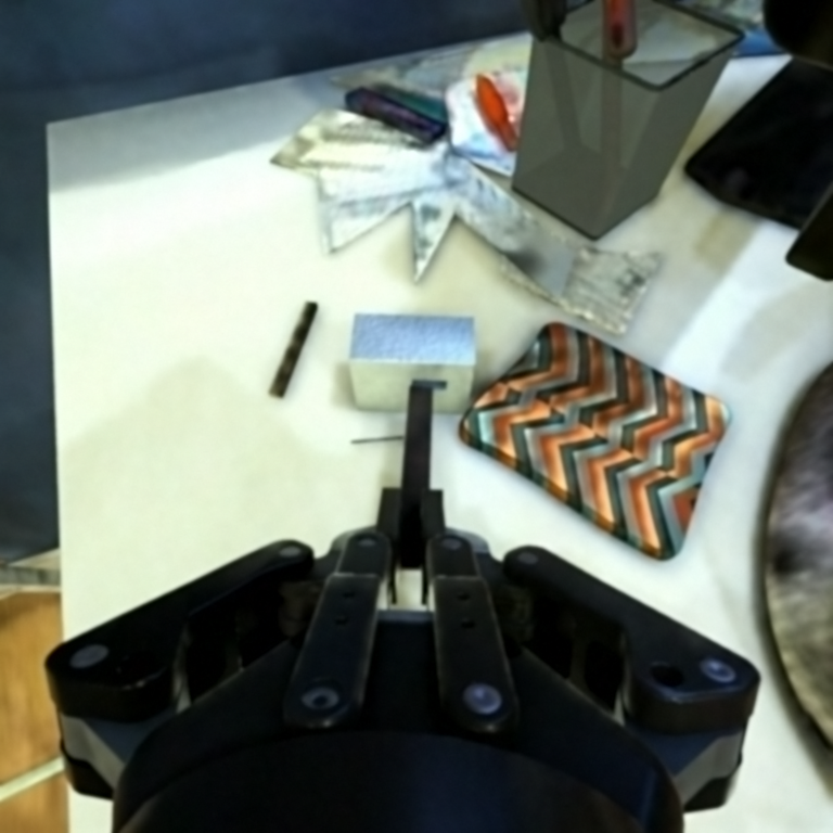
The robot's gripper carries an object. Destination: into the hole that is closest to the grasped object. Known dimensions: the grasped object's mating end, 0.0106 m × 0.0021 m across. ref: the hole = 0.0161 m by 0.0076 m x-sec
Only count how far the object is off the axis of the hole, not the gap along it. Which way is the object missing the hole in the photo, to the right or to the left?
It's missing it to the left.
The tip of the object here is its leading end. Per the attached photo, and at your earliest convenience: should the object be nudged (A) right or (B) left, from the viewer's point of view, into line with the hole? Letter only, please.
A
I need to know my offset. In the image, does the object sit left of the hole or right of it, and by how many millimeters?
Left of it, 3.6 mm
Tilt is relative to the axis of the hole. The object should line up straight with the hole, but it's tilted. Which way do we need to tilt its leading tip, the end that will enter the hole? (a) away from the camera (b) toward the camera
b
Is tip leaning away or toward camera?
away
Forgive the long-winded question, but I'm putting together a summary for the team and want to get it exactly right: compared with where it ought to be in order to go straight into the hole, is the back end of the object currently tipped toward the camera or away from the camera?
Toward
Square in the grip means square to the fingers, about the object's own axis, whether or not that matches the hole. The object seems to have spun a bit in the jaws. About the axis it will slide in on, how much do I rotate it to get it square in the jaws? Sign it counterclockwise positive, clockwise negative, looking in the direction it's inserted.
11°
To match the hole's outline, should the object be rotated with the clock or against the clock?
against
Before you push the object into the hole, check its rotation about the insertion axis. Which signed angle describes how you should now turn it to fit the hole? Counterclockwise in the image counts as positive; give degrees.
+11°
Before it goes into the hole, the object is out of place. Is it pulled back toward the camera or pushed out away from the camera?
Pulled back
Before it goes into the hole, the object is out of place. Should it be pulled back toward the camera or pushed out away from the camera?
Pushed out
